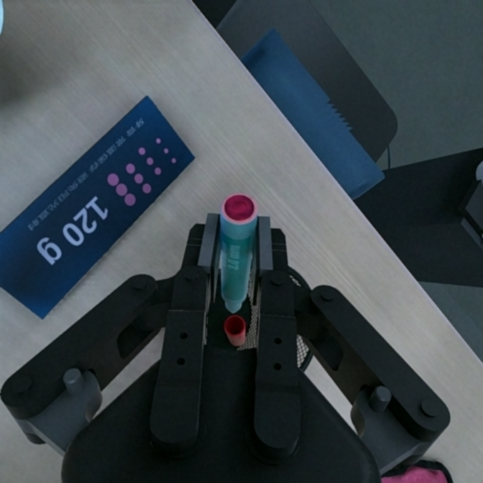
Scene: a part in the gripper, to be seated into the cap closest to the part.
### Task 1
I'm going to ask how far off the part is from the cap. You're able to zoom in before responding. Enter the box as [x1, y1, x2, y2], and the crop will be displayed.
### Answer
[170, 270, 270, 370]
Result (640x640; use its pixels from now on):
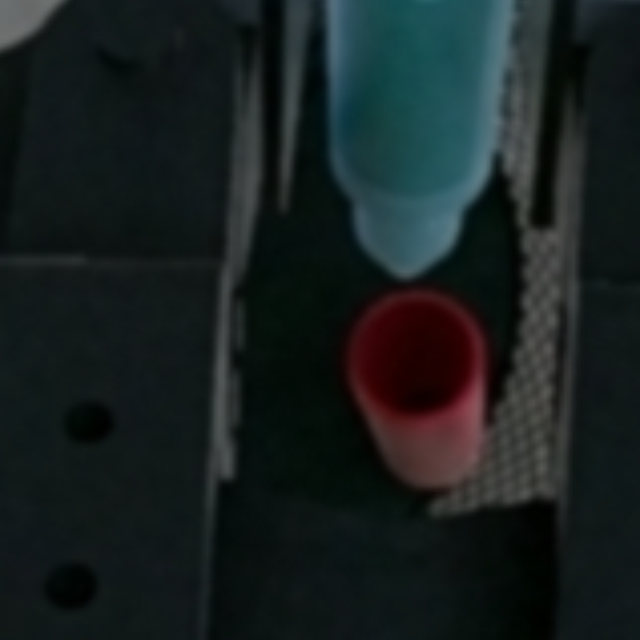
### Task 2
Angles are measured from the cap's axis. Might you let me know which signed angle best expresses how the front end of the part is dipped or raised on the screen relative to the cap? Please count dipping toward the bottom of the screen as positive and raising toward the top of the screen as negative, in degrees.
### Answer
+2°
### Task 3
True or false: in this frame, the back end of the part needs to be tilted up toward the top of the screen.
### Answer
False
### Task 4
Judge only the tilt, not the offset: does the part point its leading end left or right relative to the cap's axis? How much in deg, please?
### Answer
Left, 4°
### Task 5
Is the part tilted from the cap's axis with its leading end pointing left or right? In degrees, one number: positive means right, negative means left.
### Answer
-4
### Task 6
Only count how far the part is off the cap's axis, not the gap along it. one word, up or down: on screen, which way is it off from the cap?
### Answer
up
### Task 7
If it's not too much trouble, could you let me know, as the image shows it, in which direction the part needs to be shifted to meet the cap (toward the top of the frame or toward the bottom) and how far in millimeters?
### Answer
Toward the bottom of the frame, 2.4 mm
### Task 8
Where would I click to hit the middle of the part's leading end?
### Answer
[404, 264]
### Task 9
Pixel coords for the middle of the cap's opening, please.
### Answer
[415, 356]
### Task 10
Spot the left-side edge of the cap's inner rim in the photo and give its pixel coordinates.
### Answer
[358, 357]
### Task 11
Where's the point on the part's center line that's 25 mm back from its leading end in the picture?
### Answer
[409, 186]
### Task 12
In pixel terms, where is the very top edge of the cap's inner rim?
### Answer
[416, 300]
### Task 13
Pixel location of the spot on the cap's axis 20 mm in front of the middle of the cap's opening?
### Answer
[407, 312]
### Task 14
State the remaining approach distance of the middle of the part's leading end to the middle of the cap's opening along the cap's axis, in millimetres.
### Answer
Unclear from nearly end-on: about 23 to 56 mm. A side view would help.
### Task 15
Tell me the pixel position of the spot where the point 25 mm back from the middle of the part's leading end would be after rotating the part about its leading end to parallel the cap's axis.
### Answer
[391, 195]
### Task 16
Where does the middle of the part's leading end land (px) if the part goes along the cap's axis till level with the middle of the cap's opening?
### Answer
[418, 337]
